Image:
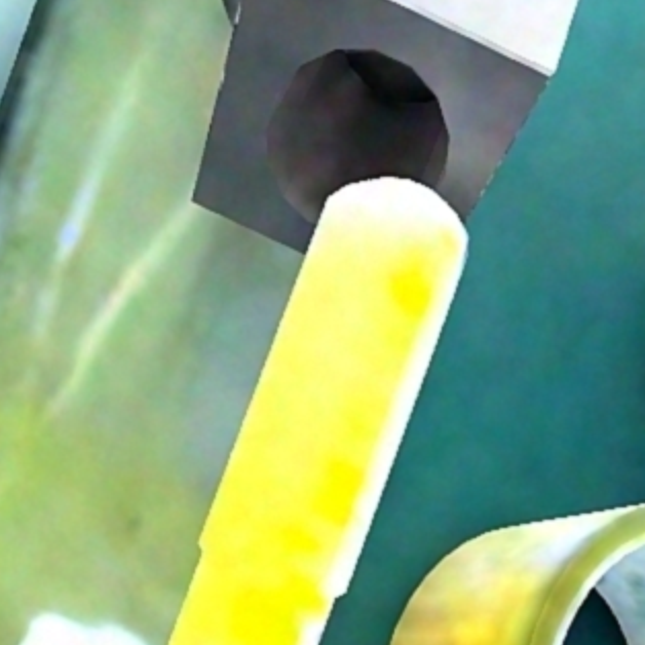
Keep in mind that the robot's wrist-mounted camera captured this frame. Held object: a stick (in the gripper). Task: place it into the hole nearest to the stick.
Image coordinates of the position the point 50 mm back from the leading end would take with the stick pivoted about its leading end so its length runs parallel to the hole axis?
(294, 480)
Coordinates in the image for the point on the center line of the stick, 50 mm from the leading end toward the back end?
(278, 546)
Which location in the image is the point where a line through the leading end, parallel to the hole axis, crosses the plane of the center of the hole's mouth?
(416, 176)
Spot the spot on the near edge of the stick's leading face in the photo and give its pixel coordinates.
(422, 175)
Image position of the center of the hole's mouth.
(354, 151)
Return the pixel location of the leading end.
(400, 215)
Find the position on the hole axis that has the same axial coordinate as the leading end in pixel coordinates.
(336, 189)
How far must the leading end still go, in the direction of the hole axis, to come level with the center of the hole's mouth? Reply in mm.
9 mm
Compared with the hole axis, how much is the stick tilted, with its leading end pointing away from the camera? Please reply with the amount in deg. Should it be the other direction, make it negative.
-21.6
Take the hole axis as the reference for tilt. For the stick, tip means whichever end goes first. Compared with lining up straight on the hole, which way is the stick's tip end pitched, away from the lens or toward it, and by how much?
Toward the lens, 21.6°
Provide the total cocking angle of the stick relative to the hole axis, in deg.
21.8°
